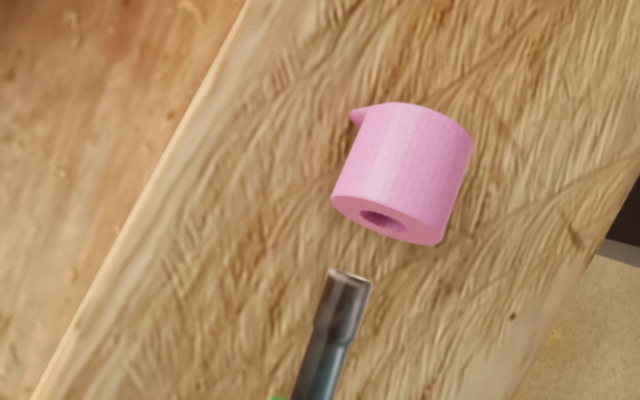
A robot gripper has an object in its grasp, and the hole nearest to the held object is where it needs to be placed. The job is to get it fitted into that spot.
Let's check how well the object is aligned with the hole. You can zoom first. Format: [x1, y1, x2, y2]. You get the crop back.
[200, 90, 510, 400]
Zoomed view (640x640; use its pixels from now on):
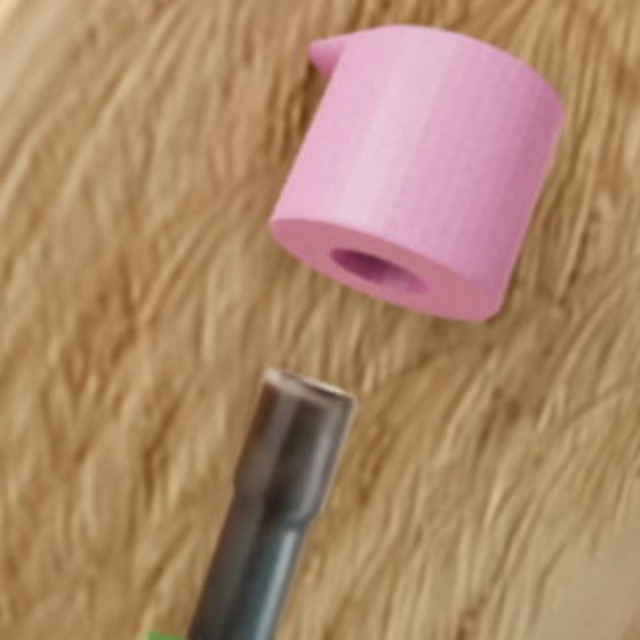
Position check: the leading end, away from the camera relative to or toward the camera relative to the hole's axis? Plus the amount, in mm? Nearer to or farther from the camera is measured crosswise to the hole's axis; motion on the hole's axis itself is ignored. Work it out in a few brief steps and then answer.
Leading end at (313, 382), hole at (378, 271)
Gap along the axis ≈ 17.7 mm
Pushed straight in, it lands at (355, 276)
Its miss has a component of 12.5 px away from the camera
Scale that way ≈ 1.54 px/mm
Offset = 12.5 / 1.54 = 8.1 mm
Final answer: 8.1 mm away
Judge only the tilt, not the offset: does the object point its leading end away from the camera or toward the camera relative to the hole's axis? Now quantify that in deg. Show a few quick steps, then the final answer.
If it were straight, the object would be seen about 85° from end-on
It's seen about 94° from end-on
Its tail end leans 94 - 85 = 9° away from the camera, so its leading end points toward the camera
Final answer: 9° toward
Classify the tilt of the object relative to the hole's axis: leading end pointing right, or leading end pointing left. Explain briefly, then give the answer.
Leading end at (313, 382)
30 mm back along its center line: (249, 576)
If it were straight, that would be at (235, 579)
The difference has a component of 12.3 px right
At about 6.97 px/mm, that's 12.3 / 6.97 = 1.8 mm
Its tail end leans asin(1.8 / 30) = 3° that way, so its leading end points left
Final answer: Left
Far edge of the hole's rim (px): (373, 282)
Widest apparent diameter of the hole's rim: 108 px
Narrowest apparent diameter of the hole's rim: 25 px
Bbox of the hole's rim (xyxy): [329, 248, 429, 294]
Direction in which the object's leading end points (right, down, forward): [0.32, -0.94, 0.08]
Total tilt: 10°
